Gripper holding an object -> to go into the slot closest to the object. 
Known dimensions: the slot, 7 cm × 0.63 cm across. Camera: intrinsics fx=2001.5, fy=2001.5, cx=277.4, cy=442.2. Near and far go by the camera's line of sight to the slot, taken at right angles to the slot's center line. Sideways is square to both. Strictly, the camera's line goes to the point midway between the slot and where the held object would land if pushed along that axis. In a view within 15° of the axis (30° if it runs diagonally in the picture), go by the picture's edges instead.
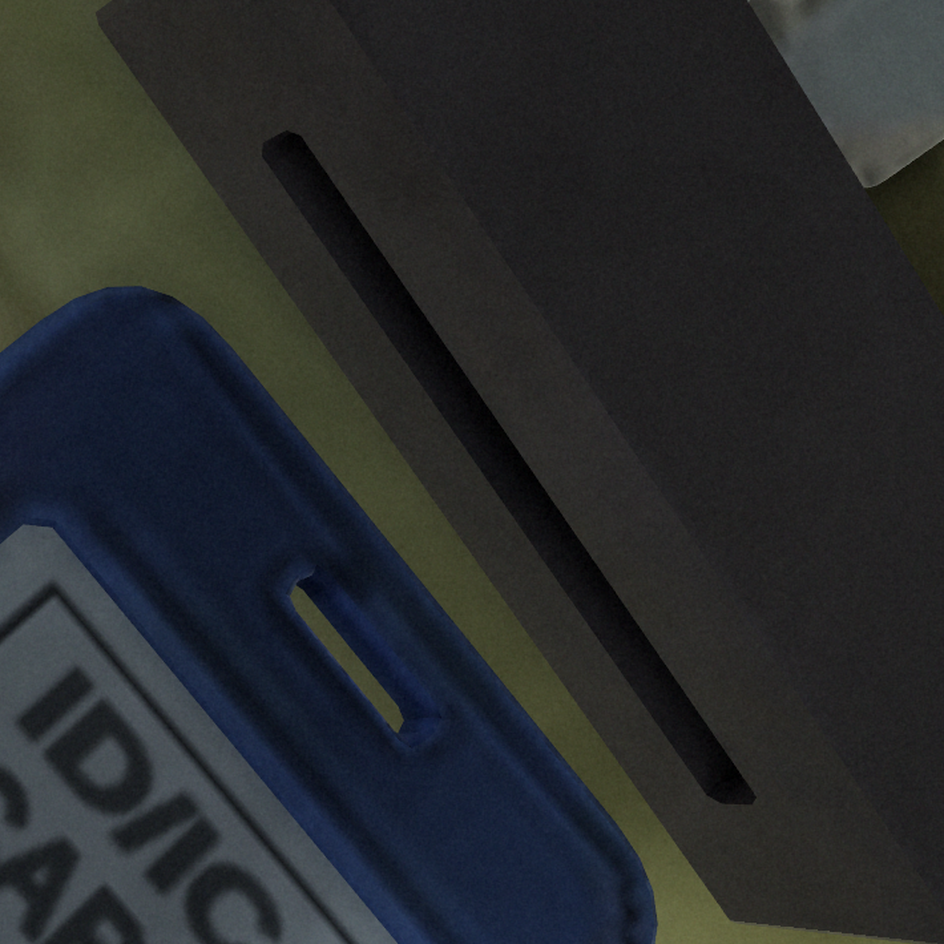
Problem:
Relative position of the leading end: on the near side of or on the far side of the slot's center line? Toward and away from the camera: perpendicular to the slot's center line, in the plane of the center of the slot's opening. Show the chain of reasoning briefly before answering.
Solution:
Leading end at (418, 592), slot at (515, 485)
Gap along the axis ≈ 15.7 mm
Pushed straight in, it lands at (539, 469)
Its miss has a component of 27.7 px to the near side
Scale that way ≈ 6.53 px/mm
Offset = 27.7 / 6.53 = 4.2 mm
Final answer: near side

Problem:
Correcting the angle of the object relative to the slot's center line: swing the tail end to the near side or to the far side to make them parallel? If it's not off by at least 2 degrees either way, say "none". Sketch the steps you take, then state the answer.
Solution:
Leading end at (418, 592)
30 mm back along its center line: (143, 860)
If it were straight, that would be at (153, 860)
The difference has a component of 8.6 px to the far side
At about 4.21 px/mm, that's 8.6 / 4.21 = 2.0 mm
Its tail end leans asin(2.0 / 30) = 4° that way, so its leading end points to the near side
Final answer: near side

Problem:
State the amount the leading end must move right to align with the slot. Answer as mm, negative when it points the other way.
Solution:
-0.5

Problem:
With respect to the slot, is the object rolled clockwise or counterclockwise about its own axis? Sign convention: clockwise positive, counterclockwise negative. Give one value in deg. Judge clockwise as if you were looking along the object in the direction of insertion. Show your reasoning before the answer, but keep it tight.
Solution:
Across its leading end, its midline runs from (172, 287) to (655, 884)
Matched to the slot, that would run from (190, 277) to (629, 881)
So it's rolled about 7° counterclockwise
Final answer: -7

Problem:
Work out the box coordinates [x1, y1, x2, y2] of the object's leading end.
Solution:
[162, 279, 672, 884]

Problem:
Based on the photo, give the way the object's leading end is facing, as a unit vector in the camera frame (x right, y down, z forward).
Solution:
[0.68, -0.61, 0.40]

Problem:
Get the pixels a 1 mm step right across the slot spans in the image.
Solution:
12.1
